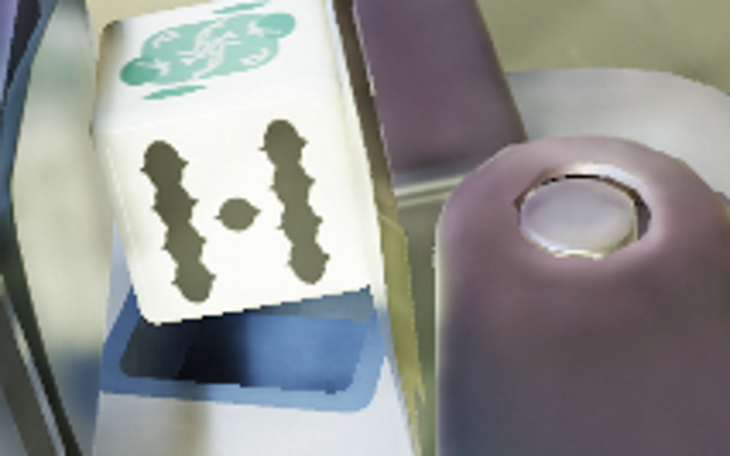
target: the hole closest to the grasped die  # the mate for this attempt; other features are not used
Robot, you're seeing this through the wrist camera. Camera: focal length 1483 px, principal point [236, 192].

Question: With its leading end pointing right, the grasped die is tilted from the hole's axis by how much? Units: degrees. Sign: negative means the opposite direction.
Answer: 1

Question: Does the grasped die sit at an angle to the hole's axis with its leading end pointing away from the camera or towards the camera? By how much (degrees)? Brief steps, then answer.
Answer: If it were straight, the grasped die would be seen about 51° from end-on
It's seen about 56° from end-on
Its rear end leans 56 - 51 = 5° away from the camera, so its leading end points towards the camera
Answer: 5° towards

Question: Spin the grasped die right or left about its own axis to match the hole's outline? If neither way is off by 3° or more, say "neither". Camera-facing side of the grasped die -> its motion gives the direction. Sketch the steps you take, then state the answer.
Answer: Across its leading end, its midline runs from [146, 265] to [366, 227]
Matched to the hole, that would run from [152, 245] to [364, 248]
So it's rolled about 18° right
Answer: left

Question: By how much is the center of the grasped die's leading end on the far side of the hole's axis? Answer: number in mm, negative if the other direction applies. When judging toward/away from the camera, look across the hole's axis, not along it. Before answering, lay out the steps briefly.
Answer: Leading end at [255, 246], hole at [259, 301]
Gap along the axis ≈ 5.2 mm
Pushed straight in, it lands at [266, 301]
Its miss has a component of 2.0 px towards the camera
Scale that way ≈ 9.0 px/mm
Offset = 2.0 / 9.0 = 0.2 mm
Answer: -0.2

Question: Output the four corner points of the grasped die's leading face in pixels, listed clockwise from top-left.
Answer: [148, 205], [355, 169], [379, 294], [143, 333]

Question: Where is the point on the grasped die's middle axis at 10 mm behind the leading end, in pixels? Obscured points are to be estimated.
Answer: [229, 125]

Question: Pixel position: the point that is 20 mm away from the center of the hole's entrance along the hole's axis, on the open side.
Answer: [213, 72]

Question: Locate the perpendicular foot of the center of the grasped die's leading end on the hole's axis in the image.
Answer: [248, 246]
